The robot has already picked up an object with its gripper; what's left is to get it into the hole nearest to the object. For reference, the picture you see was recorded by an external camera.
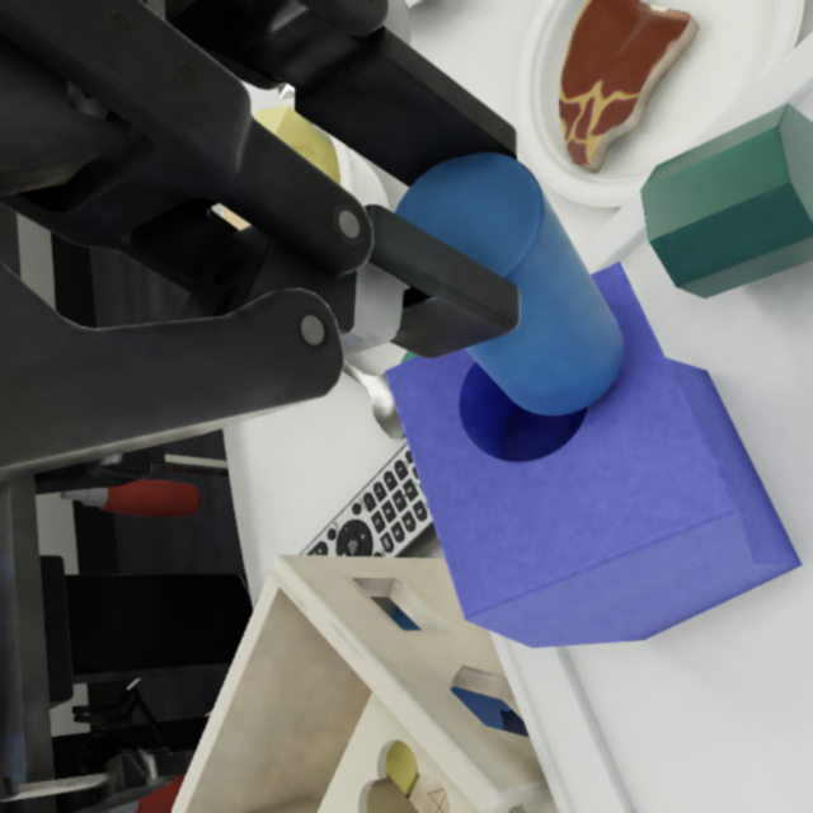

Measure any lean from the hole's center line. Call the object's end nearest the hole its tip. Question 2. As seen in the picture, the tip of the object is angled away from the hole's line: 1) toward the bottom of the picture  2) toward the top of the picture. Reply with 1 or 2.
1
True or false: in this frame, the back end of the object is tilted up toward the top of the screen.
True
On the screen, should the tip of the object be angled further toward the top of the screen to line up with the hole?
Yes
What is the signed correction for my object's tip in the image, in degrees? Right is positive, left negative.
-3°
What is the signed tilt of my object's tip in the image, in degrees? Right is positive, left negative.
3°
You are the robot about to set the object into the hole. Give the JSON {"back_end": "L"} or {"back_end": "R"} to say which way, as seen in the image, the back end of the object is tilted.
{"back_end": "L"}
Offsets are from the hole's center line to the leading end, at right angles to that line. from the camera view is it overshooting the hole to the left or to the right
to the right
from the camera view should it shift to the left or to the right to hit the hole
to the left
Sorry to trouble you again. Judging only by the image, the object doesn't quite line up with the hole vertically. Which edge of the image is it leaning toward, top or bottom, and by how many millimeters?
Top, 8.3 mm
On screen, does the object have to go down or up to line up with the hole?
Down
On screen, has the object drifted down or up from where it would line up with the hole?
Up
